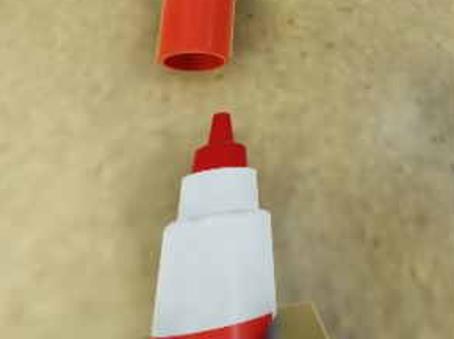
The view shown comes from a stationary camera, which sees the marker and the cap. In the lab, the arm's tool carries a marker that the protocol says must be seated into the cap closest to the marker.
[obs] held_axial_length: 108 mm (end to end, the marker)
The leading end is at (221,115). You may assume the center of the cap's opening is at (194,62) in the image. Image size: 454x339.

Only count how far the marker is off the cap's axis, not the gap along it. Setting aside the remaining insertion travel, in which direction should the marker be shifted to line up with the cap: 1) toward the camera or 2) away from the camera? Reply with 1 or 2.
2
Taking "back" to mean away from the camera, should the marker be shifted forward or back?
back
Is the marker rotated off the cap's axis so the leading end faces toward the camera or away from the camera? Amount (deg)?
Away, 9°
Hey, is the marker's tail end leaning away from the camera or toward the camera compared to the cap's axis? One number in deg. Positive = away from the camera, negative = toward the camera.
-9
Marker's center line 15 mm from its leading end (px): (219,212)
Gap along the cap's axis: 12.8 mm
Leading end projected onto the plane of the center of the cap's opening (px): (224,50)
